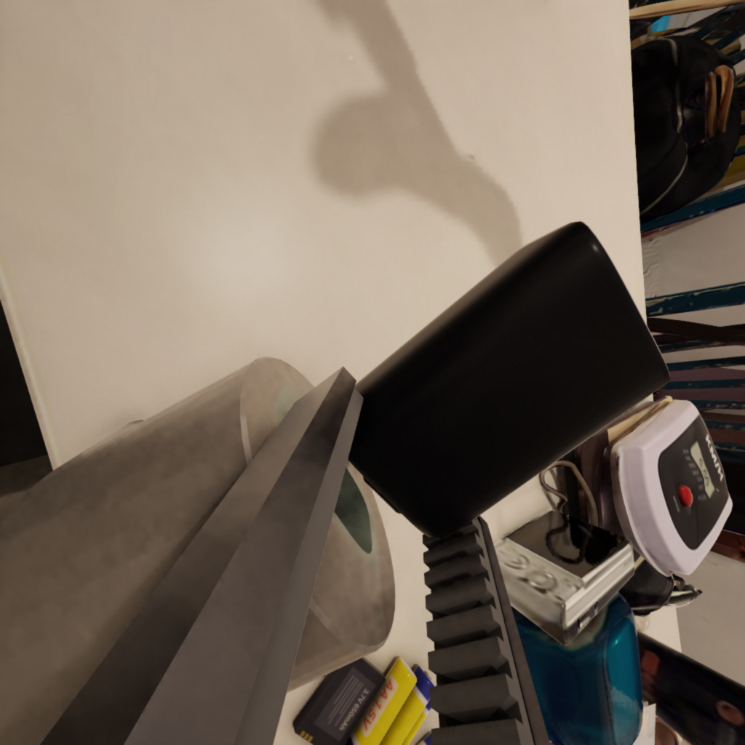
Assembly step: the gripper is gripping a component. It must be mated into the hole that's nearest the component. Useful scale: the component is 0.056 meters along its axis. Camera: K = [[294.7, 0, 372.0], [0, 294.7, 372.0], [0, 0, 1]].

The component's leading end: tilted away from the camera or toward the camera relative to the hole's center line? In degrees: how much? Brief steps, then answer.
If it were straight, the component would be seen about 79° from end-on
It's seen about 72° from end-on
Its rear end leans 79 - 72 = 7° toward the camera, so its leading end points away from the camera
Answer: 7° away
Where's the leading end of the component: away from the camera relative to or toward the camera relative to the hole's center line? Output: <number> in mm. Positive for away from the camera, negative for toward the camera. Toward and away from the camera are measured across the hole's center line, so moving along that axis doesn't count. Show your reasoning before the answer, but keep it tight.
Leading end at (377, 477), hole at (333, 474)
Gap along the axis ≈ 10.7 mm
Pushed straight in, it lands at (332, 499)
Its miss has a component of 10.3 px toward the camera
Scale that way ≈ 1.47 px/mm
Offset = 10.3 / 1.47 = 7.0 mm
Answer: -7.0
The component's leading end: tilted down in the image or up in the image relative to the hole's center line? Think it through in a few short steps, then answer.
Leading end at (377, 477)
50 mm back along its center line: (576, 324)
If it were straight, that would be at (593, 367)
The difference has a component of 46.0 px up in the image
At about 5.28 px/mm, that's 46.0 / 5.28 = 8.7 mm
Its rear end leans asin(8.7 / 50) = 10° that way, so its leading end points down in the image
Answer: down
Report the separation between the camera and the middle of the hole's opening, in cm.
7.6 cm
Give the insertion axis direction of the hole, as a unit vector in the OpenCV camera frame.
[-0.88, 0.47, 0.05]
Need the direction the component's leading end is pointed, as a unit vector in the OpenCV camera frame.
[-0.77, 0.63, 0.12]
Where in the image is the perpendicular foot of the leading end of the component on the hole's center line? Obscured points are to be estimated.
(372, 454)
